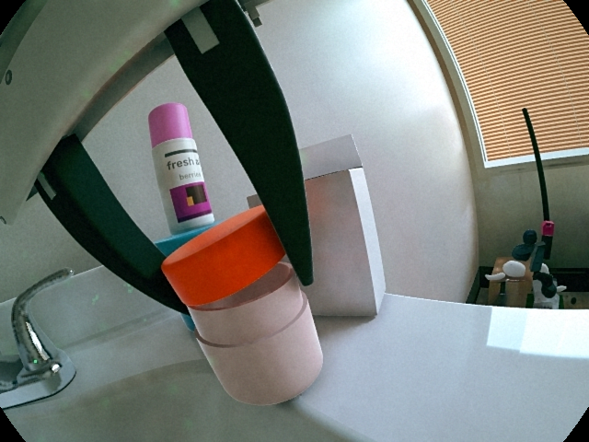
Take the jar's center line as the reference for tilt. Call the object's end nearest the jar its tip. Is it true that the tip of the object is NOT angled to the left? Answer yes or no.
yes
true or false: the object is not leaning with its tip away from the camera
false
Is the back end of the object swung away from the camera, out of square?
No
